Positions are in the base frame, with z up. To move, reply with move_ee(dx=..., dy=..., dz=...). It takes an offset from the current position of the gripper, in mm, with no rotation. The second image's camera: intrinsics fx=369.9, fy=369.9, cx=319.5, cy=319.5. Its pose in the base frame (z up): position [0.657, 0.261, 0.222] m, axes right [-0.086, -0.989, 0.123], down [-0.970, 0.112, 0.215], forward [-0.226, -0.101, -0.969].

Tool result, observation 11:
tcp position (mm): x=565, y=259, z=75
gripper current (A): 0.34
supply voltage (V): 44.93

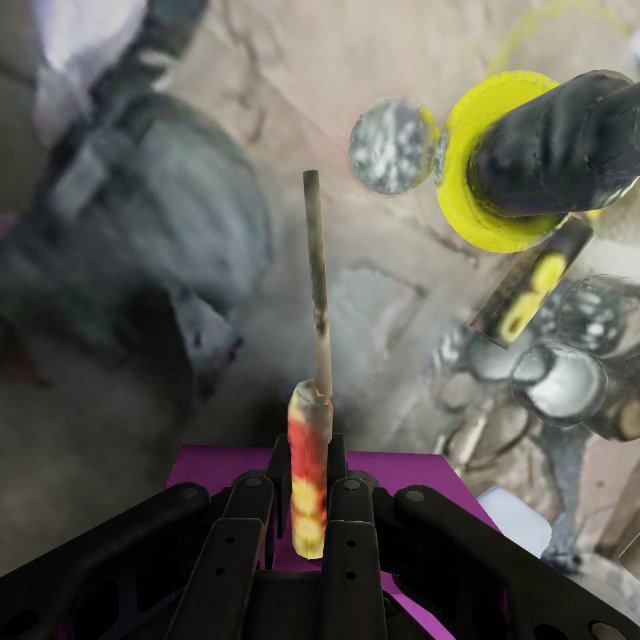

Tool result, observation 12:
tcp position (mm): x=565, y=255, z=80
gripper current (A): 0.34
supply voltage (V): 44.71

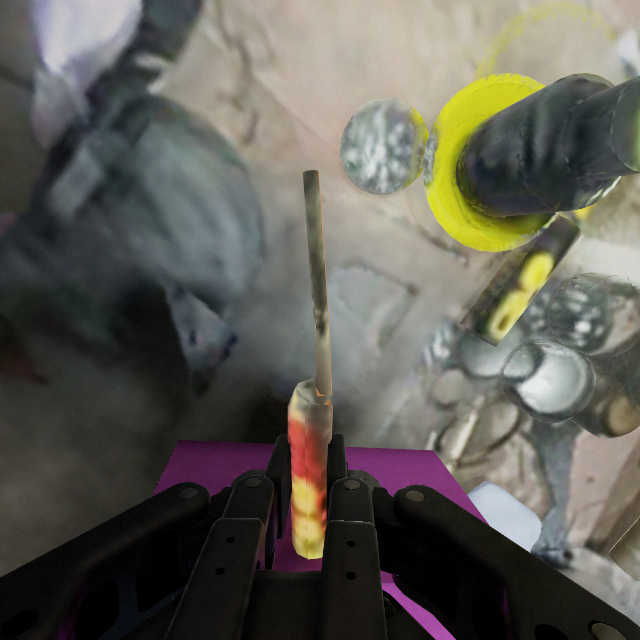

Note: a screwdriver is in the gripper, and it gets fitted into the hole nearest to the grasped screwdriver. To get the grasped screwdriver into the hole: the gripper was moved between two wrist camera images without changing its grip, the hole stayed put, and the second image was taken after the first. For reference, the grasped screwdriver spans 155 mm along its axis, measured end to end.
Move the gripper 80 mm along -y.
move_ee(dx=0, dy=-80, dz=0)

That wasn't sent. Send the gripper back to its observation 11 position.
move_ee(dx=0, dy=4, dz=-5)
